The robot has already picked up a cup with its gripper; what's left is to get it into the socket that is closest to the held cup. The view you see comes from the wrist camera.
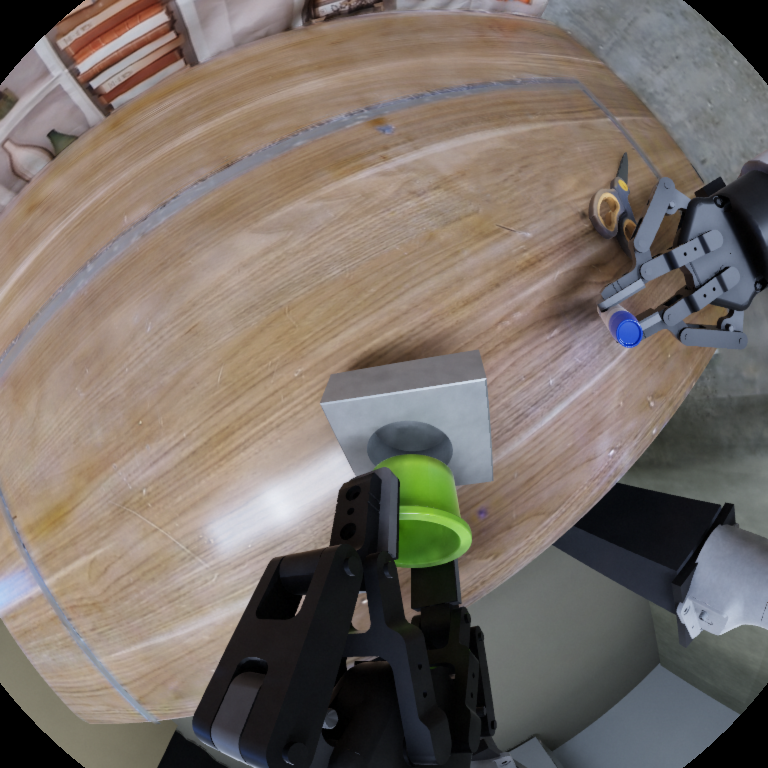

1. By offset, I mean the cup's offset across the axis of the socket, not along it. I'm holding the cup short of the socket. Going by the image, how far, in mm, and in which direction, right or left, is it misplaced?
2 mm, right
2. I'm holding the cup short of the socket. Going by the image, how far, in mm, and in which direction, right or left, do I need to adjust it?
2 mm, left
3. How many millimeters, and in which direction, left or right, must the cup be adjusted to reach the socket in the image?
2 mm, left
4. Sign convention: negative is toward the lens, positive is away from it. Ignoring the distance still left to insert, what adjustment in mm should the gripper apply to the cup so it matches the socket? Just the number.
-3
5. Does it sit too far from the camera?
Yes.
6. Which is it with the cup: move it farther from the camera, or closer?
Move it closer to the camera, 3 mm.
